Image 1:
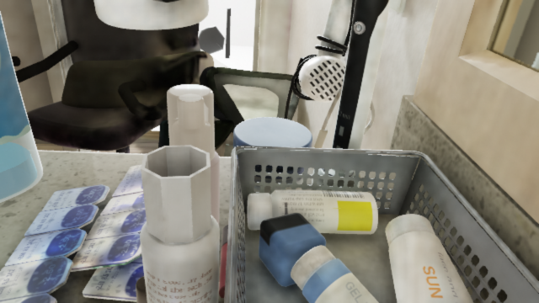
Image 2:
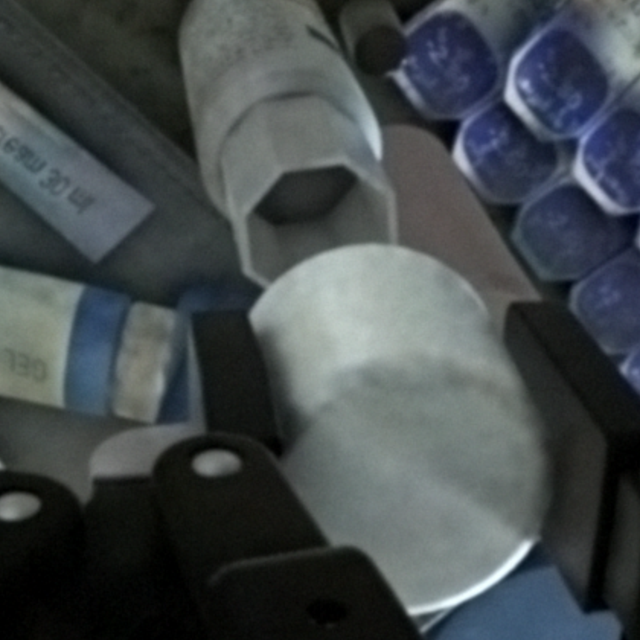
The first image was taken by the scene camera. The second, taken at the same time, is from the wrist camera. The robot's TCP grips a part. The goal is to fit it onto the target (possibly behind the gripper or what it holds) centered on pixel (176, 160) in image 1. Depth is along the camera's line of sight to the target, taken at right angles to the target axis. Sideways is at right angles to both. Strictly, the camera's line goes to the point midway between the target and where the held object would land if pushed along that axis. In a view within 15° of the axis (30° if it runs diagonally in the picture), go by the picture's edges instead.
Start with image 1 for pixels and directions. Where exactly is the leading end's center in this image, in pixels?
(155, 17)

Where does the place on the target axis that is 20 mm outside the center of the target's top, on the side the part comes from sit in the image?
(173, 115)

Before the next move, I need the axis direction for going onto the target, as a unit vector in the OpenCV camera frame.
[-0.06, 0.88, 0.47]

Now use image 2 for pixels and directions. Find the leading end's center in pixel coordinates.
(362, 361)

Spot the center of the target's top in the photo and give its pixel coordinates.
(318, 233)

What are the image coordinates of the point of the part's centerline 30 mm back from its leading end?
(403, 475)

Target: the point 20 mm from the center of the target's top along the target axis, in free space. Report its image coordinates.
(337, 285)

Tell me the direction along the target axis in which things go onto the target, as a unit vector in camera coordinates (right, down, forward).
[-0.06, -0.45, 0.89]

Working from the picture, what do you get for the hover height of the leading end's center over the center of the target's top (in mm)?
57 mm

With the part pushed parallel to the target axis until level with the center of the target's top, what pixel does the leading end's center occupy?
(302, 195)

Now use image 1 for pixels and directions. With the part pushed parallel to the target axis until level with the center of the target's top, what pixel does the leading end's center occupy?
(166, 169)

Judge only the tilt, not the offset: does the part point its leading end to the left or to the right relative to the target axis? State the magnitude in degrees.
right, 3°

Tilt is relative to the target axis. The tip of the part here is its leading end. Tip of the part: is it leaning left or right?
Right.

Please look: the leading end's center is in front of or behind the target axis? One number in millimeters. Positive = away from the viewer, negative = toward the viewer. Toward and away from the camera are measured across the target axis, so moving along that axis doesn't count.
-7

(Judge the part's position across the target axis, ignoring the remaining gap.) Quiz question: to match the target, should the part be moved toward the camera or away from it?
Away from it

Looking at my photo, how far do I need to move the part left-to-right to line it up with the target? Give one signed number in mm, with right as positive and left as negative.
+4 mm

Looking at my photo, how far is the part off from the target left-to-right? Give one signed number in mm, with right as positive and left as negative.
-4 mm

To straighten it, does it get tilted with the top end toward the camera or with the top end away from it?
Top away

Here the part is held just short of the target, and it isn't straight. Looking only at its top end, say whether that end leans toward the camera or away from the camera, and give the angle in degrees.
Toward the camera, 3°
